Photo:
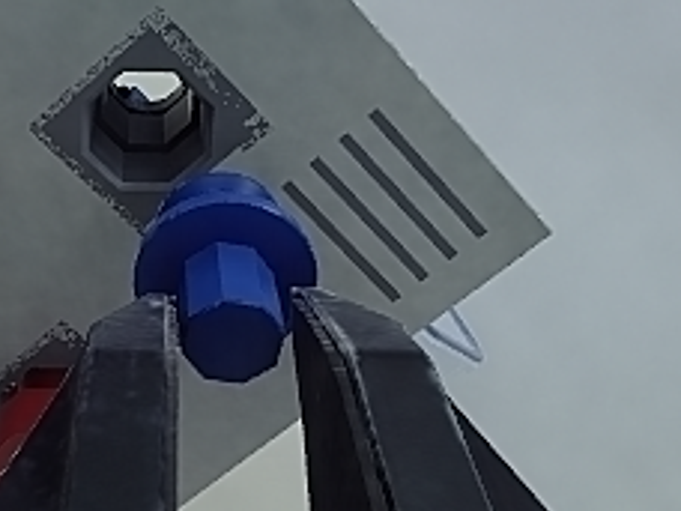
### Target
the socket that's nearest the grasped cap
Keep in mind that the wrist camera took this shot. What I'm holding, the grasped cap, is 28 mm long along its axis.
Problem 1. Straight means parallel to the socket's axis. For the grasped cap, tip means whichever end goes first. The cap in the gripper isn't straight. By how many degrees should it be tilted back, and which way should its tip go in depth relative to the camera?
1.6°, tip away from the camera

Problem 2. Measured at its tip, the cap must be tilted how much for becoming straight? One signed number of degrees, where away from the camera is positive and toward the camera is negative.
+1.6°

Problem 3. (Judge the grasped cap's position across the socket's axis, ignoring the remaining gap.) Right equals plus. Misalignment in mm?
9.4 mm

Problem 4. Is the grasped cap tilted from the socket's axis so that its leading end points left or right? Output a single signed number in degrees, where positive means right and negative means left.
+1.1

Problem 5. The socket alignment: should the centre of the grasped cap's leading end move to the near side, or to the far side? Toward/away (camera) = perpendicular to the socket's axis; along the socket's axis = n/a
near side
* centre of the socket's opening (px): (147, 129)
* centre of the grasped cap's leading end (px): (218, 223)
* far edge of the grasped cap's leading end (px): (221, 275)
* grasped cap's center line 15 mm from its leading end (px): (225, 280)
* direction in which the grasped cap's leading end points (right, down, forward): [0.00, -0.38, 0.92]
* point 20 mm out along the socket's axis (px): (146, 180)
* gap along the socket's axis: 19.2 mm
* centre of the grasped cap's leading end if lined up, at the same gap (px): (146, 177)
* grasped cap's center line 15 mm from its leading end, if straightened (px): (227, 277)
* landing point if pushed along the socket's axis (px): (209, 170)
